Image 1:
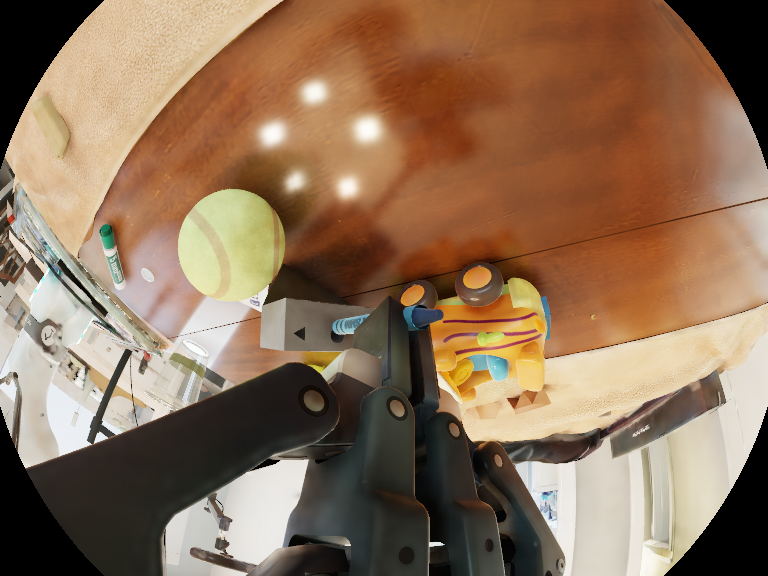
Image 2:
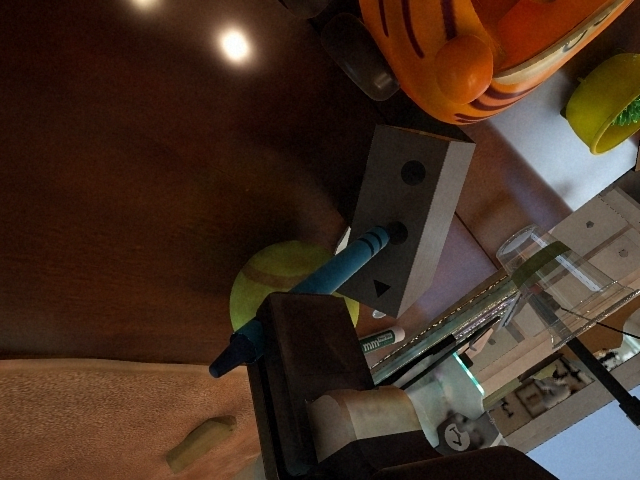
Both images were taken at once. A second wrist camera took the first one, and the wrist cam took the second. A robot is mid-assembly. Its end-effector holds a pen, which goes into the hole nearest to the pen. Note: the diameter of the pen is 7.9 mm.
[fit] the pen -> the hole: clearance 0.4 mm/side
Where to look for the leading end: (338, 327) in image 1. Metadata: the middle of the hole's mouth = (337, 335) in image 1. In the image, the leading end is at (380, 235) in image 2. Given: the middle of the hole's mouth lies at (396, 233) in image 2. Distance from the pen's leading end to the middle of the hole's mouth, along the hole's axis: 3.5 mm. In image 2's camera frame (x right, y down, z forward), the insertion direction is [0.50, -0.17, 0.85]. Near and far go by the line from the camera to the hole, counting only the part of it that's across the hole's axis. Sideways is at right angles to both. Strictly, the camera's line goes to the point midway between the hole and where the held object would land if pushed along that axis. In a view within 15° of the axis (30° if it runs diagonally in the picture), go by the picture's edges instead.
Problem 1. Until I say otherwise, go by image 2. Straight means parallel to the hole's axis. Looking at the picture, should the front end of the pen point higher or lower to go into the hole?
lower
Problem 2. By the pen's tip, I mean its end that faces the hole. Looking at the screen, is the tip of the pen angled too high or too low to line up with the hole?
Too high
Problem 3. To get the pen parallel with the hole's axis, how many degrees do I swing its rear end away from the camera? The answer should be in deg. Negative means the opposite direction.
-7
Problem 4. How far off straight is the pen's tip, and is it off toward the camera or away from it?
7°, toward the camera
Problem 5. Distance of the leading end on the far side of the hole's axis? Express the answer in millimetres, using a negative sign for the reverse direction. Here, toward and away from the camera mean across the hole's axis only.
4.4
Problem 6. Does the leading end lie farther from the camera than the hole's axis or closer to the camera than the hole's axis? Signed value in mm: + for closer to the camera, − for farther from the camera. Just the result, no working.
-4.4
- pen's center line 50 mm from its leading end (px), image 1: (384, 321)
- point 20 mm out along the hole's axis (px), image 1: (358, 334)
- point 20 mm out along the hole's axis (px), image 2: (374, 243)
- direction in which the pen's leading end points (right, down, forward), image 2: [0.52, -0.35, 0.78]
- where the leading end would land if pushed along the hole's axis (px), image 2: (383, 233)
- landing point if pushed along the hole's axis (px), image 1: (334, 327)
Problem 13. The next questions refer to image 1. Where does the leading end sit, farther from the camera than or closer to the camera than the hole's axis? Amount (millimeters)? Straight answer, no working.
closer, 1.4 mm
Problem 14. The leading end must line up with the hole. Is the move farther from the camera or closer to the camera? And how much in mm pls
farther, 1.4 mm
